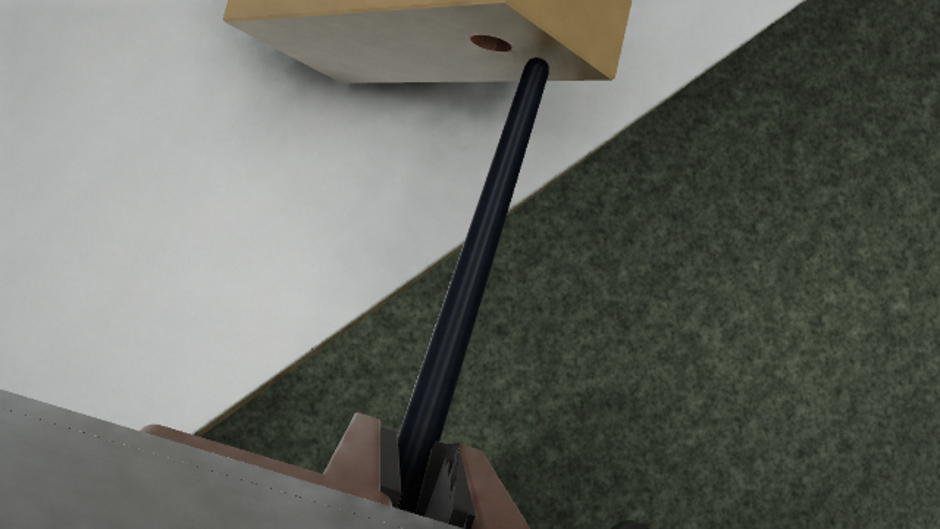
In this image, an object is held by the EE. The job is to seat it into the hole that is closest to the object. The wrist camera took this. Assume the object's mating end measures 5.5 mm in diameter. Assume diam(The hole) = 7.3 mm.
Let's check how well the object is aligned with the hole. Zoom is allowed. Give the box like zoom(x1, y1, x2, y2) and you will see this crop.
zoom(430, 30, 650, 250)
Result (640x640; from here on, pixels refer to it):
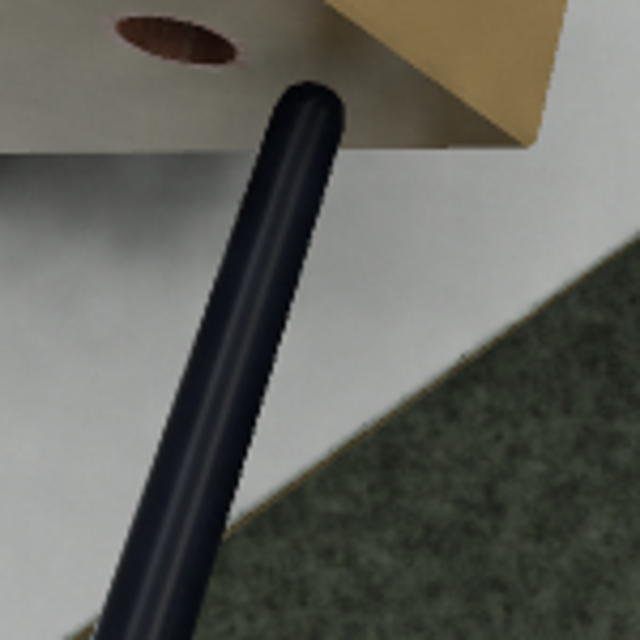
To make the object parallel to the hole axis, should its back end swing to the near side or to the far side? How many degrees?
2° to the near side
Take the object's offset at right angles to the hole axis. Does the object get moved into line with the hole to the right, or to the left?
left
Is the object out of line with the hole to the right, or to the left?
right
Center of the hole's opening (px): [176, 40]
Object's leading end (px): [319, 85]
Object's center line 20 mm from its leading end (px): [216, 406]
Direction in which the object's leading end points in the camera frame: [0.30, -0.95, 0.09]
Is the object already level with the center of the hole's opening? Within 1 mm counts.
Yes
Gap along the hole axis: 0.8 mm
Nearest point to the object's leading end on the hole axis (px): [173, 54]
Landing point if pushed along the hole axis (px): [322, 72]
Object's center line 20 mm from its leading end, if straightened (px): [244, 412]
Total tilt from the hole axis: 5°
